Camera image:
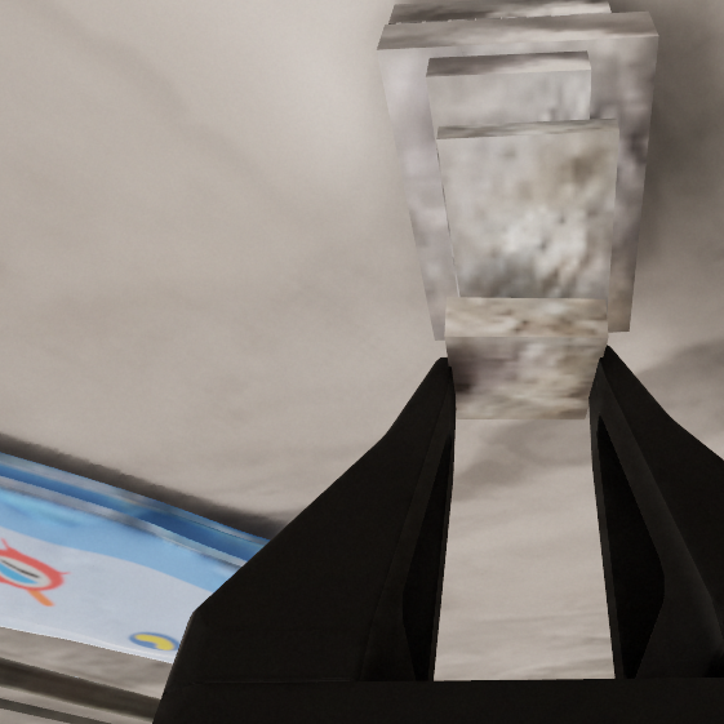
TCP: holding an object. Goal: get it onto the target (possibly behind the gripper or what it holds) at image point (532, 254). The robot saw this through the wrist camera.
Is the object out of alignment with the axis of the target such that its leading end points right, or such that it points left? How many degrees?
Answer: 1° right

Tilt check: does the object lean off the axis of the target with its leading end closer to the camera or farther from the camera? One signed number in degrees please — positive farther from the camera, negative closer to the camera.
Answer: -15

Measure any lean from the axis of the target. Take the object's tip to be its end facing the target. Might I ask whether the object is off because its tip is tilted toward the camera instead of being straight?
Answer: Yes

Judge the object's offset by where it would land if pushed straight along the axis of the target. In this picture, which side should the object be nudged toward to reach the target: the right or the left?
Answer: It should be nudged toward the right.

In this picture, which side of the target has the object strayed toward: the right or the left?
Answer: It has strayed toward the left.

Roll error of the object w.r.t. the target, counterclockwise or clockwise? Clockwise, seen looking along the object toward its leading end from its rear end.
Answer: clockwise

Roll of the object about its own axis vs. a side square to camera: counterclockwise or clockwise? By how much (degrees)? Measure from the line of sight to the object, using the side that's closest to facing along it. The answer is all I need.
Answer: 2° clockwise

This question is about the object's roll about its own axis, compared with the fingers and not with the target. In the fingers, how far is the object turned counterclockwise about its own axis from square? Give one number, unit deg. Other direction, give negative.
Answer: 0

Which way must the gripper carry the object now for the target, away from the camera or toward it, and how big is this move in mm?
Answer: Toward the camera, 17.5 mm.

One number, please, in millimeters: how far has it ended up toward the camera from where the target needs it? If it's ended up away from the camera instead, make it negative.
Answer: -17.5 mm
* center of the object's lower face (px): (523, 347)
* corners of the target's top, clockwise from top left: (435, 138), (620, 129), (606, 341), (466, 347)
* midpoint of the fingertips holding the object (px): (523, 372)
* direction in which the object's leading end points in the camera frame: [-0.01, -0.88, 0.47]

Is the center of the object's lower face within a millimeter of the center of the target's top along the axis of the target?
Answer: no
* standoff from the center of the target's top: 9.5 mm
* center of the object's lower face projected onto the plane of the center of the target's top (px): (522, 317)
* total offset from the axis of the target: 17.7 mm
